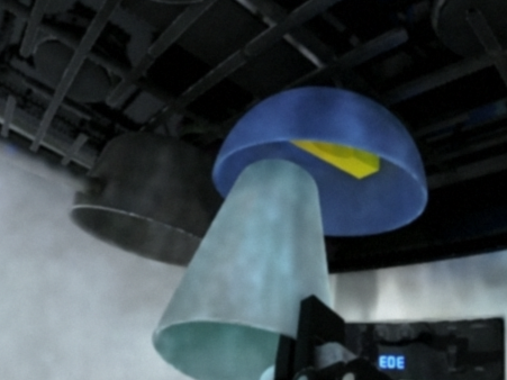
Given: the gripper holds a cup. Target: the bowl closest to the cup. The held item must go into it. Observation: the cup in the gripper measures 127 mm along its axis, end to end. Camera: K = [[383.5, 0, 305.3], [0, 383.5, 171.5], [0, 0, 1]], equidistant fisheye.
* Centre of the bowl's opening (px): (318, 198)
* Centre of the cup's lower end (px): (277, 189)
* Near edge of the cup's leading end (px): (280, 158)
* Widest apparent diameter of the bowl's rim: 210 px
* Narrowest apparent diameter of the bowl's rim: 91 px
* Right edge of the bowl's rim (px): (417, 213)
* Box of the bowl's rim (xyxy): [215, 140, 424, 234]
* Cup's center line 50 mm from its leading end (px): (266, 244)
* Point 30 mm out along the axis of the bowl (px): (313, 234)
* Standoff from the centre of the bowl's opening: 14 mm
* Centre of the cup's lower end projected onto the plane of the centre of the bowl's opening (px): (280, 172)
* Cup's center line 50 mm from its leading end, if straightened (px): (265, 260)
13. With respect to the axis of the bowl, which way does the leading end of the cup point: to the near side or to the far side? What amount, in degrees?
Far side, 24 degrees
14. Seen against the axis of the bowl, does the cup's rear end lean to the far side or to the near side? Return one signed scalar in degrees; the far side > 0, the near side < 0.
-24
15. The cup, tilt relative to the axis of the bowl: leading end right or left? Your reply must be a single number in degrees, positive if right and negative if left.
-1
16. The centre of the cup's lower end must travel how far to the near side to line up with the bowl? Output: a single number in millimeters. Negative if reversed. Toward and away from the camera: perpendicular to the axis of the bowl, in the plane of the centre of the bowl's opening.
-35
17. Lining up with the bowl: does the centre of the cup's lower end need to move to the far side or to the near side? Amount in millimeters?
Far side, 35 mm
